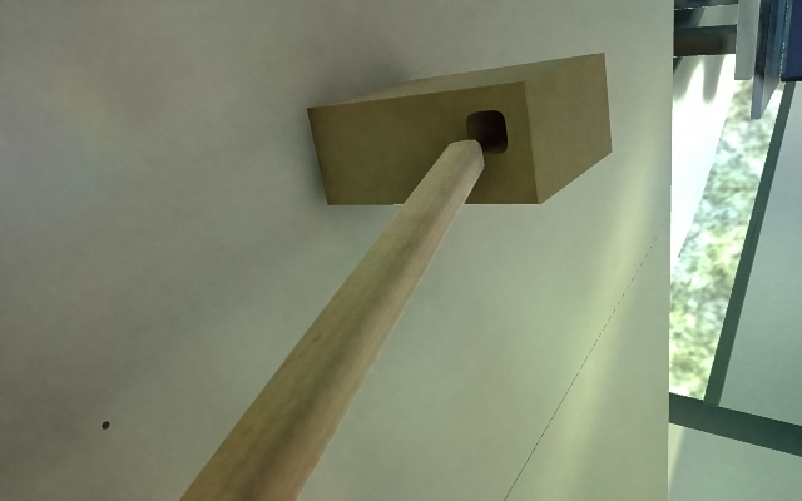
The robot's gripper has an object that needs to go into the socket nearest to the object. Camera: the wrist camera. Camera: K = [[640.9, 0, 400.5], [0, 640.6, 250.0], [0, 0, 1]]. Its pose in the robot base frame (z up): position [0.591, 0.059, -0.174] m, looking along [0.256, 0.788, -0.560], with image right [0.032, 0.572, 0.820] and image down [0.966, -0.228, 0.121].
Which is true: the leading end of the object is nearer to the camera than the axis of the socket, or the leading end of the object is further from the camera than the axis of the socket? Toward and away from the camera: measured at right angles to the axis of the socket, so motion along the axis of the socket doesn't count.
Further

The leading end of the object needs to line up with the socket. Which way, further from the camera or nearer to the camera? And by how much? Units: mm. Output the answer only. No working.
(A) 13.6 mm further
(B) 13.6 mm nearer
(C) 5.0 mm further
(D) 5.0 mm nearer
D

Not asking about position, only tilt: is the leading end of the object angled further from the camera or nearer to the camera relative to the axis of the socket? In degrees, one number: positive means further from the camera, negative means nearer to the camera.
14

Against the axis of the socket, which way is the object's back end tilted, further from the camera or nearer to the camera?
Nearer

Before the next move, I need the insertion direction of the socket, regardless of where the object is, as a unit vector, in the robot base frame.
[-0.13, 0.99, 0.00]

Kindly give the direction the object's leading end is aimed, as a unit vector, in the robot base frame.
[-0.19, 0.94, -0.29]

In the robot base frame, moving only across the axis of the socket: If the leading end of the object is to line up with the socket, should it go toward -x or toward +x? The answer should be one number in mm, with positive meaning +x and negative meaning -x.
-4.4

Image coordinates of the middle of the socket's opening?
[486, 133]

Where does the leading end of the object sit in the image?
[466, 156]

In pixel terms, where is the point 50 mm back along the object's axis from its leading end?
[400, 256]

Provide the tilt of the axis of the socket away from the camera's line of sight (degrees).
30°

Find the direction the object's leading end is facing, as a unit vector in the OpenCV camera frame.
[0.29, -0.43, 0.86]

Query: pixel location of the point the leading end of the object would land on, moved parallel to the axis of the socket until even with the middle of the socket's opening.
[474, 152]

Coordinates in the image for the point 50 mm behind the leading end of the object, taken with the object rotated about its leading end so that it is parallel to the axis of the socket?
[315, 230]

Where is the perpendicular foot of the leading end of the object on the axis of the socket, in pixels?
[479, 136]

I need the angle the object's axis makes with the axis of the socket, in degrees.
18°
